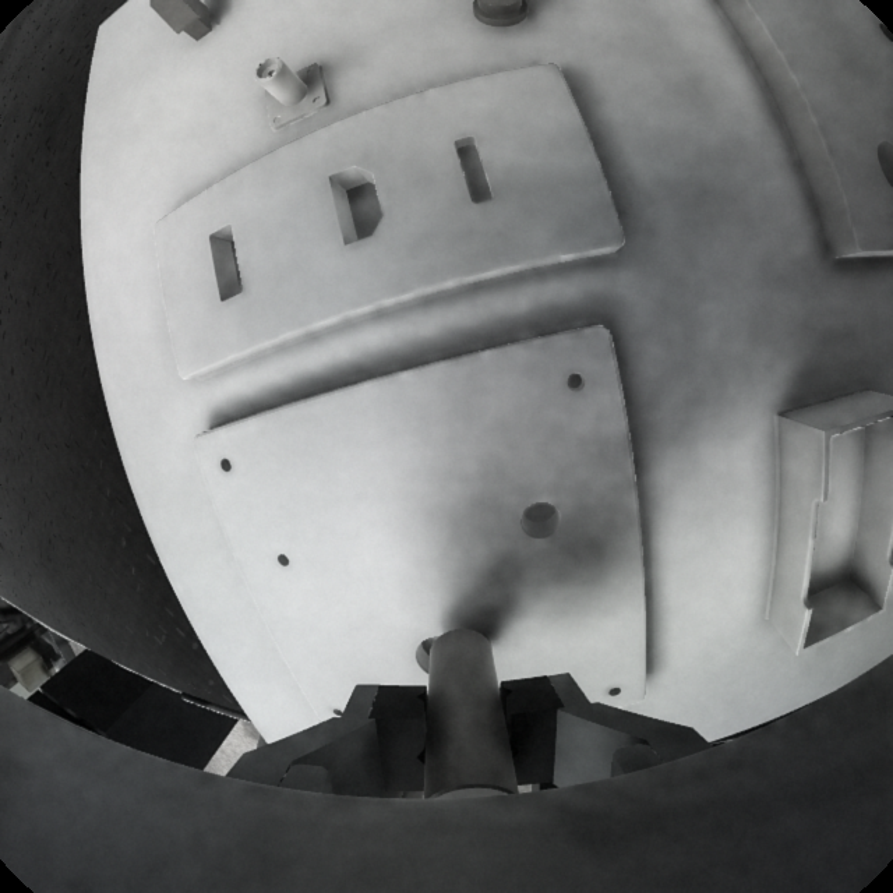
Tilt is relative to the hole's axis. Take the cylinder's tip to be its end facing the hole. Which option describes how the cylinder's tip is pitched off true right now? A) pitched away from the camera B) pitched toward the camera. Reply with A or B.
A
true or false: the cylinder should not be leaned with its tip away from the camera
true
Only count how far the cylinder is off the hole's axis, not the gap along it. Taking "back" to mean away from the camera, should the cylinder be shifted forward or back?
back
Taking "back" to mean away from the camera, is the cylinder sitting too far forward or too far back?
too far forward
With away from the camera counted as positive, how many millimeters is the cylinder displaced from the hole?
-9 mm
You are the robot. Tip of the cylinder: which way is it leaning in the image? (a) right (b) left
b
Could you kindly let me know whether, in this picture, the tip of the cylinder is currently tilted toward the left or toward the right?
The tip is tilted toward the left.
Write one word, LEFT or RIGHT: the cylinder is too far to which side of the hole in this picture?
RIGHT
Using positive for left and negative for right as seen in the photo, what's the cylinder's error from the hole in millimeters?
-4 mm
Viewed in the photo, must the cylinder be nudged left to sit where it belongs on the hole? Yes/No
Yes
